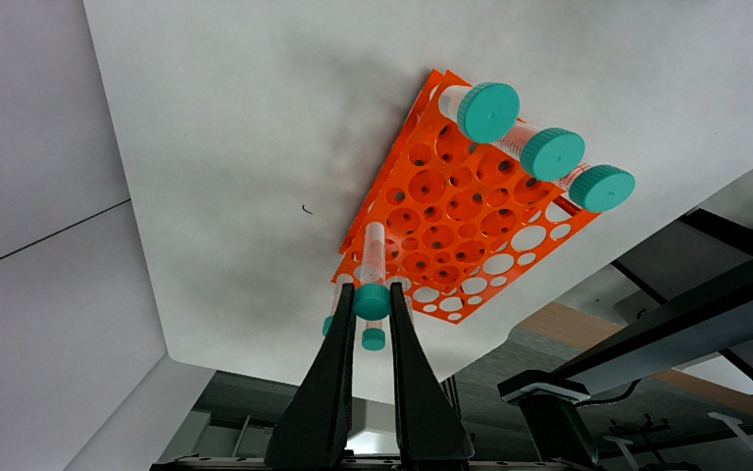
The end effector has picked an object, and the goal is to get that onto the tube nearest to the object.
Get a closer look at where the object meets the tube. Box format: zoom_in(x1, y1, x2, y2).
zoom_in(310, 240, 410, 340)
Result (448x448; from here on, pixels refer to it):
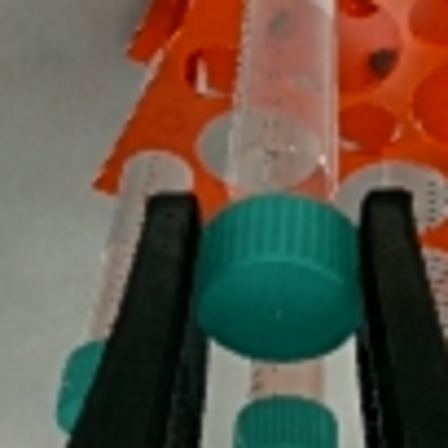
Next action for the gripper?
Shift the object 0.5 mm to the left and 5.6 mm further from the camera. Then push it straight on.
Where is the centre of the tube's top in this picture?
(281, 184)
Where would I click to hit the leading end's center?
(281, 246)
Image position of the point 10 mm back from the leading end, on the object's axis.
(278, 312)
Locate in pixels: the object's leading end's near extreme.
(284, 190)
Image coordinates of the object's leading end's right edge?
(363, 251)
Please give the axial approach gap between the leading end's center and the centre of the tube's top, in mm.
15.7 mm
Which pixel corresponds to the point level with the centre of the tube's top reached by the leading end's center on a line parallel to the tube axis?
(286, 158)
